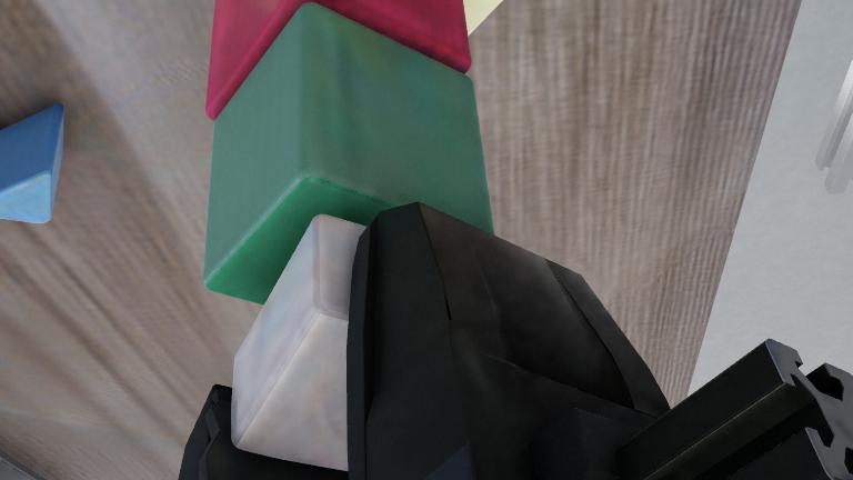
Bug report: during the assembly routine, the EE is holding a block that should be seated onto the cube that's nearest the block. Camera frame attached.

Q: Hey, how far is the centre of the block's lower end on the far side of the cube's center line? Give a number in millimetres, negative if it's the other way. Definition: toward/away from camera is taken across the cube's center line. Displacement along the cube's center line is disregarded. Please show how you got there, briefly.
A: Leading end at [381, 314], cube at [348, 267]
Gap along the axis ≈ 6.0 mm
Pushed straight on, it lands at [378, 275]
Its miss has a component of 9.4 px farther from the camera
Scale that way ≈ 4.0 px/mm
Offset = 9.4 / 4.0 = 2.4 mm
Answer: 2.4

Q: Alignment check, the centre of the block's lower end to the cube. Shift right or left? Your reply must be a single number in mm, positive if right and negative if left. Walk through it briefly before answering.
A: Leading end at [381, 314], cube at [348, 267]
Gap along the axis ≈ 6.0 mm
Pushed straight on, it lands at [378, 275]
Its miss has a component of 29.9 px right
Scale that way ≈ 7.49 px/mm
Offset = 29.9 / 7.49 = 4.0 mm
Answer: -4.0

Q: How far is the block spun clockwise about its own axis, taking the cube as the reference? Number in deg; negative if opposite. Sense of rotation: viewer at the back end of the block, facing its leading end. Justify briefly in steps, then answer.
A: Across its leading end, its midline runs from [270, 286] to [481, 340]
Matched to the cube, that would run from [278, 275] to [472, 349]
So it's rolled about 8° counterclockwise
Answer: -8

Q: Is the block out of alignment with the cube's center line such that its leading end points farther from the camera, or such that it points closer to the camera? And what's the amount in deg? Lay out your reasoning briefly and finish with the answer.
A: If it were straight, the block would be seen about 60° from end-on
It's seen about 50° from end-on
Its back end leans 60 - 50 = 10° closer to the camera, so its leading end points farther from the camera
Answer: farther, 10 degrees
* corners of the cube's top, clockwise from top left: [306, 171], [505, 243], [379, 339], [195, 291]
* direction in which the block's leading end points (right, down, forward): [-0.09, -0.71, 0.70]
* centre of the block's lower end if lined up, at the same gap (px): [350, 307]
